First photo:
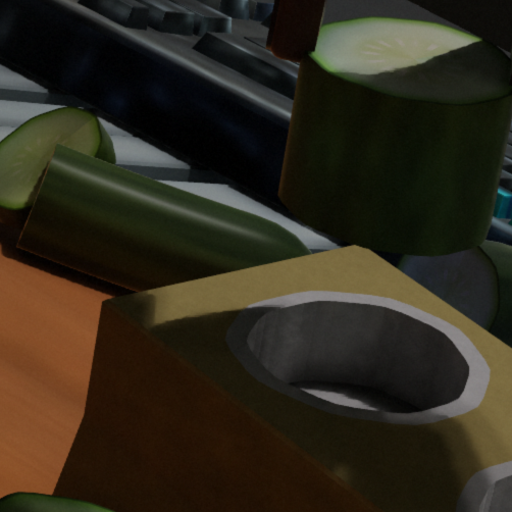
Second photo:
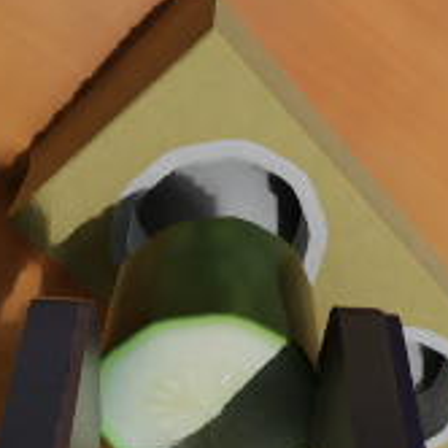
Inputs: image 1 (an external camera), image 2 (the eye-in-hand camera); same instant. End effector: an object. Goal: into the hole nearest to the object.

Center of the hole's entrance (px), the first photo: (360, 354)
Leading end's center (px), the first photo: (386, 206)
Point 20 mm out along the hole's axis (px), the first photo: (385, 232)
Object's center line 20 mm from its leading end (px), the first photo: (410, 77)
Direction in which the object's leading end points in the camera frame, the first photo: [-0.15, 0.88, 0.45]
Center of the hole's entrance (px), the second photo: (218, 242)
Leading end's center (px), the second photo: (213, 305)
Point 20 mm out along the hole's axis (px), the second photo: (216, 309)
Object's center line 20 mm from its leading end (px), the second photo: (207, 394)
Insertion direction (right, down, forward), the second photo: [0.06, -0.62, 0.78]
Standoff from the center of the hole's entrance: 23 mm
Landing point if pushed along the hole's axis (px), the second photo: (216, 228)
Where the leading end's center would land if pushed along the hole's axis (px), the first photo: (358, 345)

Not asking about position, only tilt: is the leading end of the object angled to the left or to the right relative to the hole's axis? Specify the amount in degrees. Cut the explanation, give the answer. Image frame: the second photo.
Right, 1 degree

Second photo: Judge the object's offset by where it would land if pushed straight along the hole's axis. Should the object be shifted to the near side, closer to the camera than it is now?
No

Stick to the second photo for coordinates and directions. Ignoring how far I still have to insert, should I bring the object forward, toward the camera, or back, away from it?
I should bring it back.

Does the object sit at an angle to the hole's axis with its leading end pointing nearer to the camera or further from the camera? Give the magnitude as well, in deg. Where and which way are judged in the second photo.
Further, 1 degree
